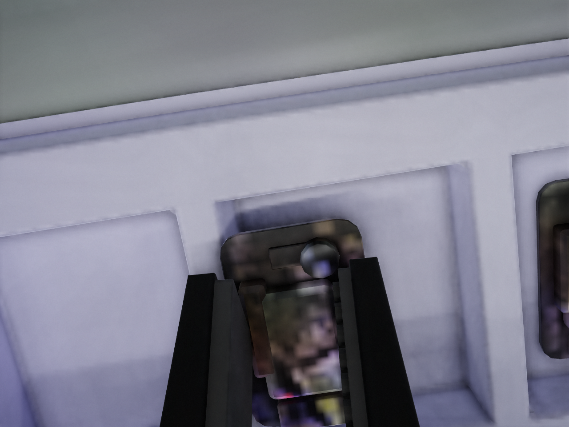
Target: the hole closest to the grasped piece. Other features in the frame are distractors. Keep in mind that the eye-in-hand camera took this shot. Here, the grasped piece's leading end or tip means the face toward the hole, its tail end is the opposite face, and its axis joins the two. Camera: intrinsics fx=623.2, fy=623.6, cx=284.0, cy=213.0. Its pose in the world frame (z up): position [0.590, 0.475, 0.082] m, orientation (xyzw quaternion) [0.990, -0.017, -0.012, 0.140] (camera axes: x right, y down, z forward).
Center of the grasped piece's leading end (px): (304, 324)
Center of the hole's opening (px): (360, 318)
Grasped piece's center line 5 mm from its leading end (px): (304, 335)
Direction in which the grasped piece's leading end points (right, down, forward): [0.03, -0.23, 0.97]
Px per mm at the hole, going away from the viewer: 4.7
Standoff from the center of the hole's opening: 2.4 mm
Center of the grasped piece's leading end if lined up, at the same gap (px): (362, 324)
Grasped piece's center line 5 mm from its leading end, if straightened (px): (304, 337)
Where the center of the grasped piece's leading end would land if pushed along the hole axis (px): (304, 319)
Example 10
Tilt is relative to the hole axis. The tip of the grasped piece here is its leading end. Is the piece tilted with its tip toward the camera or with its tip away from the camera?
It's tilted 3° with its tip away from the camera.
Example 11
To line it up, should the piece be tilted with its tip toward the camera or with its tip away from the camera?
Tilt it 3° with its tip toward the camera.
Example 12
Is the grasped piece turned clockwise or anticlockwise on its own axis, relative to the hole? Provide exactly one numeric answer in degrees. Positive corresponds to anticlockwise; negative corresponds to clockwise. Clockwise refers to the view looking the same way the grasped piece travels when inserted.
0
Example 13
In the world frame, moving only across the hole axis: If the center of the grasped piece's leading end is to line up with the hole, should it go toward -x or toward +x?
+x
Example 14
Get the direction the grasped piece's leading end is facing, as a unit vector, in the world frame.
[0.01, -0.05, -1.00]
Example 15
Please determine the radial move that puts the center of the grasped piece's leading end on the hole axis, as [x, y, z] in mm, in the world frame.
[11.0, -0.2, 0.0]
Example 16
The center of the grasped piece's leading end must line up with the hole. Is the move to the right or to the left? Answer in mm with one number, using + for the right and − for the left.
10.9
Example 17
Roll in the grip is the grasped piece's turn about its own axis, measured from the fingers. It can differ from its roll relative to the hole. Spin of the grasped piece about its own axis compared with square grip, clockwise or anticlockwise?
Anticlockwise
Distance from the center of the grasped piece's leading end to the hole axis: 11.0 mm
